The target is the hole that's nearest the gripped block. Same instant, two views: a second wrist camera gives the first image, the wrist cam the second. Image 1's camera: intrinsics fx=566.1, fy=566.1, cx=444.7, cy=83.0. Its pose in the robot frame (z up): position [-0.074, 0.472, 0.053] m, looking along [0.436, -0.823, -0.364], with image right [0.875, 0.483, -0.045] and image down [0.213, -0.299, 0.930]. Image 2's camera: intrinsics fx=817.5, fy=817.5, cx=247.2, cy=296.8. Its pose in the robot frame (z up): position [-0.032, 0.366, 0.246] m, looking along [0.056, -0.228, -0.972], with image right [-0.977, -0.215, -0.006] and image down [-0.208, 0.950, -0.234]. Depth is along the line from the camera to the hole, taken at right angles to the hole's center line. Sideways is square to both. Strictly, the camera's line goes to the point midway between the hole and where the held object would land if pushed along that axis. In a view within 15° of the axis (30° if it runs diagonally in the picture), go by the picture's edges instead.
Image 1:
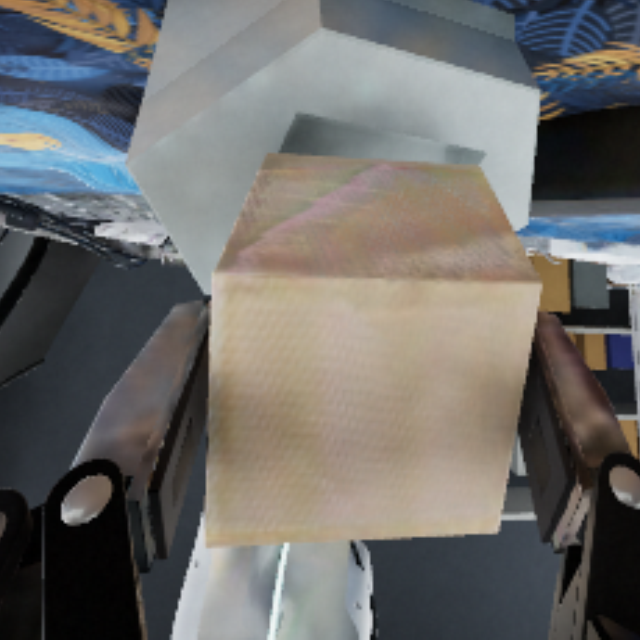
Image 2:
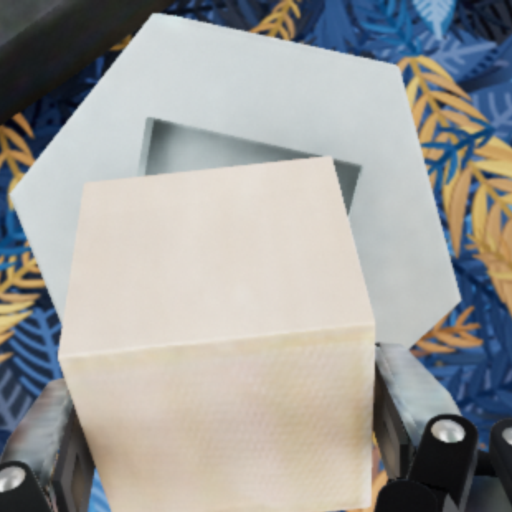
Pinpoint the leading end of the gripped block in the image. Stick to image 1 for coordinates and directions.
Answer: [367, 255]
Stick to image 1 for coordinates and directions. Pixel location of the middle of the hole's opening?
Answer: [359, 201]
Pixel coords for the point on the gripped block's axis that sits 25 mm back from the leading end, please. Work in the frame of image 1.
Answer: [368, 309]
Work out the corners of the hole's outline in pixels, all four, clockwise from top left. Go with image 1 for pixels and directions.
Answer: [296, 111], [488, 152], [405, 265], [234, 249]
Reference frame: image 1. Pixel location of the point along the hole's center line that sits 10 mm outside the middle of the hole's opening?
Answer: [363, 227]
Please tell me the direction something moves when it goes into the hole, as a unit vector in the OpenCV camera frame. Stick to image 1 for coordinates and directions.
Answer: [-0.22, -0.63, 0.74]
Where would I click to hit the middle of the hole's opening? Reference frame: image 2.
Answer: [231, 247]
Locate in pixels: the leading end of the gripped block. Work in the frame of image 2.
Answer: [220, 264]
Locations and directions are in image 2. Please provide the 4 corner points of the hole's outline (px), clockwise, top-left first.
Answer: [146, 116], [363, 165], [311, 369], [112, 321]
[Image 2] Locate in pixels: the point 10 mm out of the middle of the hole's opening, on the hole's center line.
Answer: [226, 256]
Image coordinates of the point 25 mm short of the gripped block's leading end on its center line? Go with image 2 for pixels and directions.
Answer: [225, 331]
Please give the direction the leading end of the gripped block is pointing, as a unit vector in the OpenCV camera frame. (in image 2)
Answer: [-0.06, -0.66, 0.74]
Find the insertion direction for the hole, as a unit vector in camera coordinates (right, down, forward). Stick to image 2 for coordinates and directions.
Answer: [0.12, -0.30, 0.95]
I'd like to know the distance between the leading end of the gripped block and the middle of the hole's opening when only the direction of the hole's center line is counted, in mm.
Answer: 20
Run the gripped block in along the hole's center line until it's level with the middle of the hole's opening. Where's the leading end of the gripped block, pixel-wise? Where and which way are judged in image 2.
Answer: [231, 246]
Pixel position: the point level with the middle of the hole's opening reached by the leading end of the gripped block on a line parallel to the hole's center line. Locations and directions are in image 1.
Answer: [360, 201]
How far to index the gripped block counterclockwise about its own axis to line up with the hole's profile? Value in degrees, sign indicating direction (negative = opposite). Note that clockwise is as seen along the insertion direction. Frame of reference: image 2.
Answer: -16
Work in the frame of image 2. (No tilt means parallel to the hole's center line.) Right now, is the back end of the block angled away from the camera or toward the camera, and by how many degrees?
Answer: Away from the camera, 17 degrees
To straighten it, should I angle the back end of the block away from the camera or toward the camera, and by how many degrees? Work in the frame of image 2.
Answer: Toward the camera, 17 degrees
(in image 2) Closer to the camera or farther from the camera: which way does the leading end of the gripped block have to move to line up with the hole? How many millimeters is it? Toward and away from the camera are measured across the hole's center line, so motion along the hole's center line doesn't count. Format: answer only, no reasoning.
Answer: 0 mm
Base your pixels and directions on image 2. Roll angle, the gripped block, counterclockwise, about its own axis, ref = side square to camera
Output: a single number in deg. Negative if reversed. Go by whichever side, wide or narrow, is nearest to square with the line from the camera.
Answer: 3
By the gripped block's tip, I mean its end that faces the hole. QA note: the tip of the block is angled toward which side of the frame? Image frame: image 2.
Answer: Left
